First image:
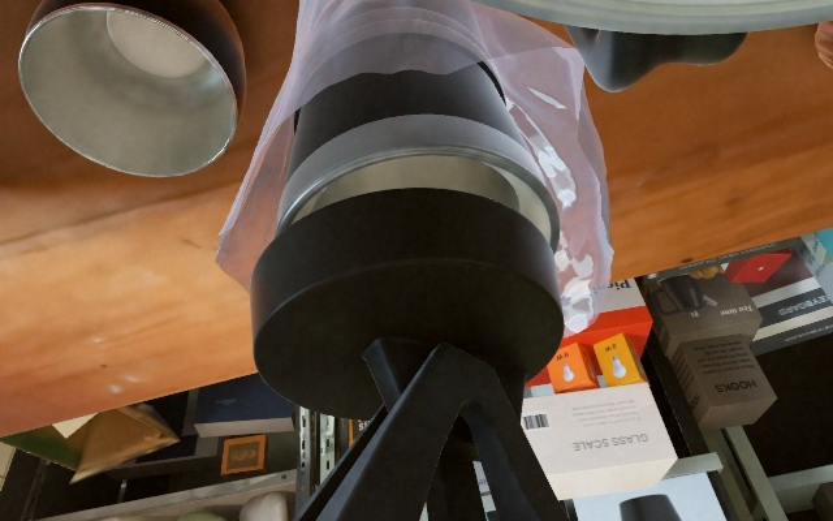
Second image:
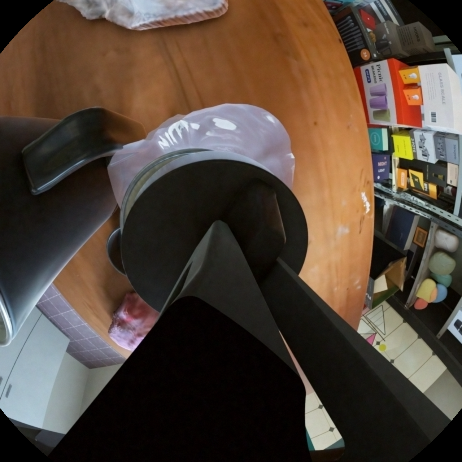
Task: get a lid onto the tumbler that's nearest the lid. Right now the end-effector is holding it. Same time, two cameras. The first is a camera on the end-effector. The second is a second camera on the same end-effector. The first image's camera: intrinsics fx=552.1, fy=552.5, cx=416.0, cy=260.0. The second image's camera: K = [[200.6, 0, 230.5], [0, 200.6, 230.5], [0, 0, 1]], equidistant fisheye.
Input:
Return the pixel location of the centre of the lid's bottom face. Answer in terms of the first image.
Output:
(405, 297)
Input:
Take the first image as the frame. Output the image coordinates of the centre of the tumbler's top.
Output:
(419, 261)
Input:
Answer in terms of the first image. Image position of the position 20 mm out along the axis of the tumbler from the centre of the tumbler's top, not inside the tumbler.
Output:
(429, 330)
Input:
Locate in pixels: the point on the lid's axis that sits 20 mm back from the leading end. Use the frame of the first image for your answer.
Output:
(413, 368)
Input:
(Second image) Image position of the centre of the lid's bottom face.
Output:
(214, 241)
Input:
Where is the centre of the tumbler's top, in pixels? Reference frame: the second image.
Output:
(195, 229)
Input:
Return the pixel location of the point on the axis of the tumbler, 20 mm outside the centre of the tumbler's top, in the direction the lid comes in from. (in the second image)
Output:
(196, 252)
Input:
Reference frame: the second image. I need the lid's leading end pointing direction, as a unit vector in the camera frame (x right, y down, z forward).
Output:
[-0.18, -0.40, 0.90]
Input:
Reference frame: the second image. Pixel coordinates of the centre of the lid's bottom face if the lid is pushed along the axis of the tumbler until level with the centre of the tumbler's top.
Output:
(213, 236)
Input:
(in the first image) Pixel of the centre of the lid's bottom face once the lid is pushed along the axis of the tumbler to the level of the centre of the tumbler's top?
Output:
(403, 281)
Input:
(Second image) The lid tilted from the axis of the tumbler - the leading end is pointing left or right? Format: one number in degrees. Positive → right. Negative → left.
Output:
0
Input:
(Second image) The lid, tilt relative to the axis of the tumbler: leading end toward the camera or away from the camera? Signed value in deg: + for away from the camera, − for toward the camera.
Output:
0
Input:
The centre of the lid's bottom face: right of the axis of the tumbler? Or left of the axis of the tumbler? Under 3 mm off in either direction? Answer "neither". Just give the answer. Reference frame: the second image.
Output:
Right
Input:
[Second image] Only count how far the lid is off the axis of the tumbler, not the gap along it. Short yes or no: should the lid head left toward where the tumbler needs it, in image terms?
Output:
Yes
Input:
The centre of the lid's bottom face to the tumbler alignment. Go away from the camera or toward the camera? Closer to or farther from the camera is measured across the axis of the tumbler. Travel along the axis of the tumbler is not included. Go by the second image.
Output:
Toward
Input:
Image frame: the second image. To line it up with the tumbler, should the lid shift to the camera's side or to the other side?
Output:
the camera's side
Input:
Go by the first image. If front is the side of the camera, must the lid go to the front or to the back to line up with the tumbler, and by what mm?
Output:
To the front, 7 mm.
